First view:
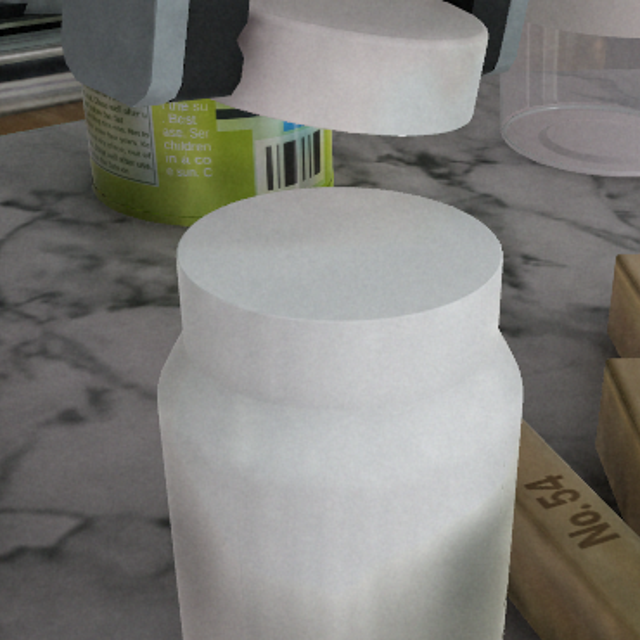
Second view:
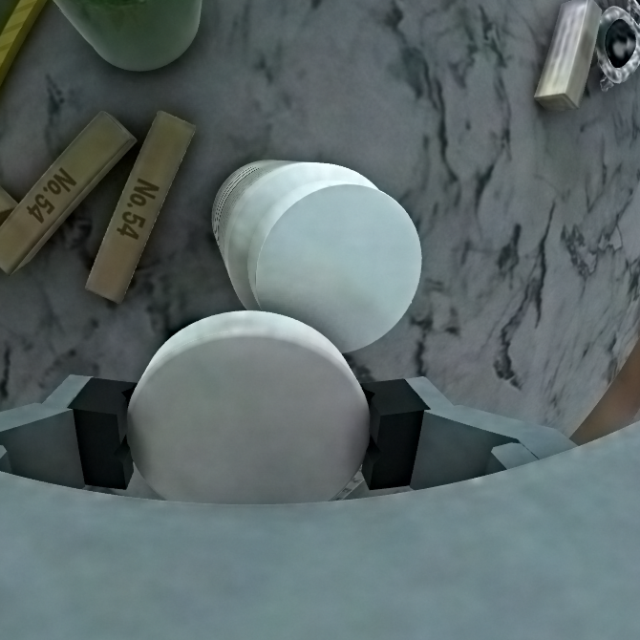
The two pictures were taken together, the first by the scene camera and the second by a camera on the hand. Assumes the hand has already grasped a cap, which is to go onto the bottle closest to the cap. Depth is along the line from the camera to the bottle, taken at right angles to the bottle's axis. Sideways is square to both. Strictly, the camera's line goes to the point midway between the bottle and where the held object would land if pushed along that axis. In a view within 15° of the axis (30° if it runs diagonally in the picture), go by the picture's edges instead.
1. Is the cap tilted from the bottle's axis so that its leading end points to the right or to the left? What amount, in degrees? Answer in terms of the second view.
right, 5 degrees

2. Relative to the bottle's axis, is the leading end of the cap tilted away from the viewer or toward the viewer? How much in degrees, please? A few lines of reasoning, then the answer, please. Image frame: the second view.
Leading end at (248,412)
10 mm back along its center line: (248,436)
If it were straight, that would be at (255,439)
The difference has a component of 5.7 px toward the viewer
At about 4.06 px/mm, that's 5.7 / 4.06 = 1.4 mm
Its back end leans asin(1.4 / 10) = 8° that way, so its leading end points away from the viewer
Final answer: away, 8 degrees

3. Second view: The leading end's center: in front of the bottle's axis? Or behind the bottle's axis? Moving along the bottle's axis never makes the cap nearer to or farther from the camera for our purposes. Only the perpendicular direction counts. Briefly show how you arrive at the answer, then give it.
The second view: leading end at (248,412), bottle at (344,273)
The first view: leading end at (318,83), bottle at (342,245)
Let g be the gap along the axis, d the offset away from the second view's camera, and s the offset to the right in the second view
s ≈ -34.0 mm
In the second view it looks 2.7 mm out along the axis: 0.44 g + 0.83 d + 0.35 s = 2.7
In the first view it looks 24.1 mm out along the axis: 0.91 g + 0.1 d - 0.4 s = 24.1
Solving: g = 10.2 mm, d = 12.2 mm
Final answer: behind

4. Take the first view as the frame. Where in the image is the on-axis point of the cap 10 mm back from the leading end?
(327,15)

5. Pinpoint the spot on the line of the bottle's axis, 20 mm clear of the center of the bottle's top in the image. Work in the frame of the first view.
(340,90)

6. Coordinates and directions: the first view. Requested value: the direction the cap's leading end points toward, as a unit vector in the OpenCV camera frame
[-0.21, 0.87, 0.44]

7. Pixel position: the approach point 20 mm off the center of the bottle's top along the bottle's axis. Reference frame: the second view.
(382,301)

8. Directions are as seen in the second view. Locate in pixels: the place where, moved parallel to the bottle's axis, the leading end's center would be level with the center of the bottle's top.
(242,389)

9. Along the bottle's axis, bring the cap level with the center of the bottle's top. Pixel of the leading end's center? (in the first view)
(319,148)

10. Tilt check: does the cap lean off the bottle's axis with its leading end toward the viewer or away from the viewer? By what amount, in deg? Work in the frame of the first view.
toward, 2 degrees

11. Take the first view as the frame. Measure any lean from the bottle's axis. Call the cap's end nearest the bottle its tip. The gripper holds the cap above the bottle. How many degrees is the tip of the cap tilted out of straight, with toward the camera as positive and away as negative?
+2°
